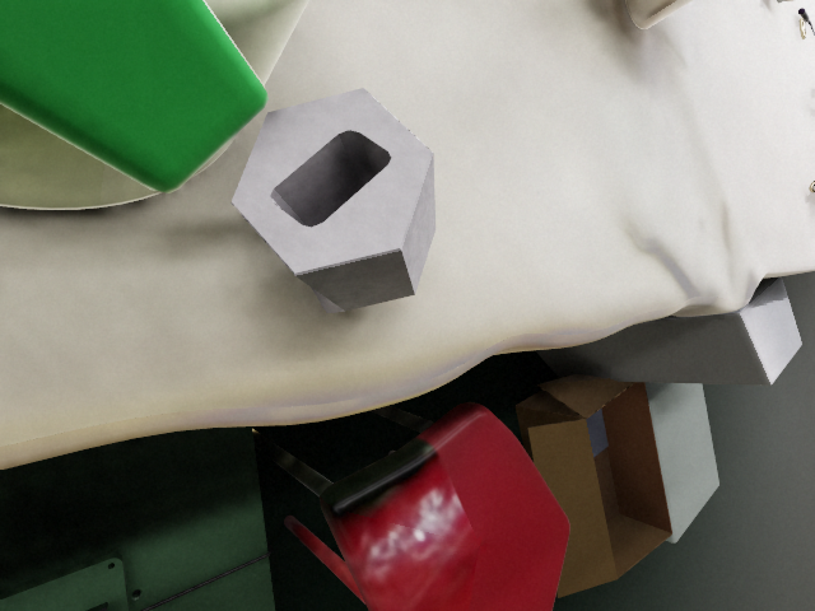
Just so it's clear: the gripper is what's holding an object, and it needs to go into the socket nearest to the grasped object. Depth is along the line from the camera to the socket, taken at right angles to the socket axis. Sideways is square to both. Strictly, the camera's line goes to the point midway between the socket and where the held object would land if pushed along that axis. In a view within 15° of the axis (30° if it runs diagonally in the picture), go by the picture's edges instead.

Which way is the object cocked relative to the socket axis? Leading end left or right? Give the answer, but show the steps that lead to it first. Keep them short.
Leading end at (201, 134)
10 mm back along its center line: (146, 87)
If it were straight, that would be at (151, 84)
The difference has a component of 5.9 px left
At about 8.4 px/mm, that's 5.9 / 8.4 = 0.7 mm
Its back end leans asin(0.7 / 10) = 4° that way, so its leading end points right
=> Right
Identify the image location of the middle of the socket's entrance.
(330, 176)
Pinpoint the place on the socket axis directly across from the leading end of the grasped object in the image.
(277, 81)
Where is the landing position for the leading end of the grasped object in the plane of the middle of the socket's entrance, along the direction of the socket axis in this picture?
(279, 213)
